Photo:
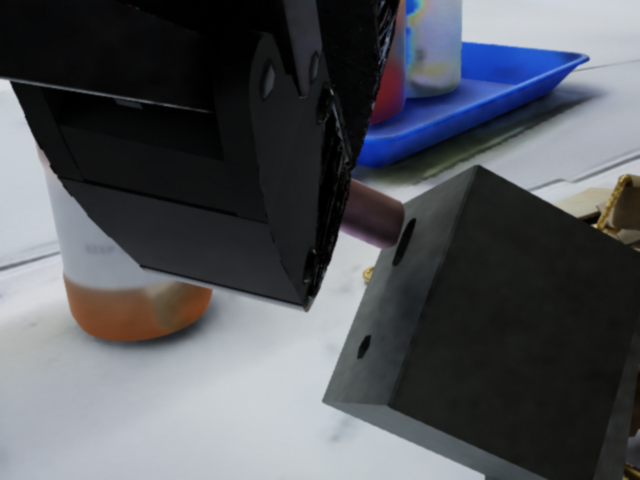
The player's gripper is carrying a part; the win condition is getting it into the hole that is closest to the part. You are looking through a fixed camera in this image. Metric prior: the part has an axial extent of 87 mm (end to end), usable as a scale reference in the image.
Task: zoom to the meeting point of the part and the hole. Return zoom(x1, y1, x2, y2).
zoom(330, 180, 450, 300)
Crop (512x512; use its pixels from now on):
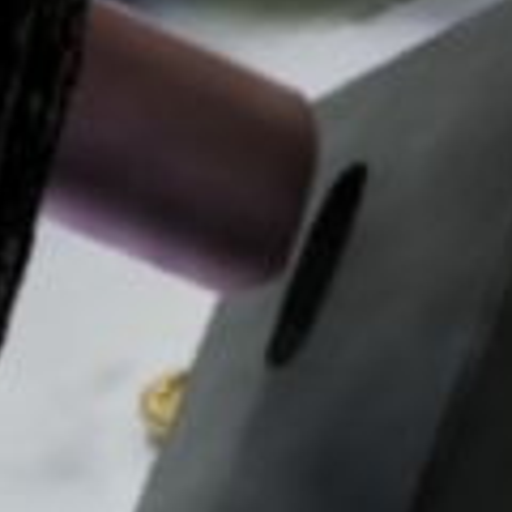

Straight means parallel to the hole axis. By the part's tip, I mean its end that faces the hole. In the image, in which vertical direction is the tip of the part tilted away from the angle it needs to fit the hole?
Up

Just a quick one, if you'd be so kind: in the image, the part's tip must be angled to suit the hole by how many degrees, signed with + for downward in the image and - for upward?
+3°

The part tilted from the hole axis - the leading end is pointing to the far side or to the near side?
far side

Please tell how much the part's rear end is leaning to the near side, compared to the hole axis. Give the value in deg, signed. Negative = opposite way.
+9
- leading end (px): (290, 205)
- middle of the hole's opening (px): (316, 265)
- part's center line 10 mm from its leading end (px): (133, 135)
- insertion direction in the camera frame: [0.88, 0.43, 0.21]
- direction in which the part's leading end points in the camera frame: [0.86, 0.37, 0.35]
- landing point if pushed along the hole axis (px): (338, 230)
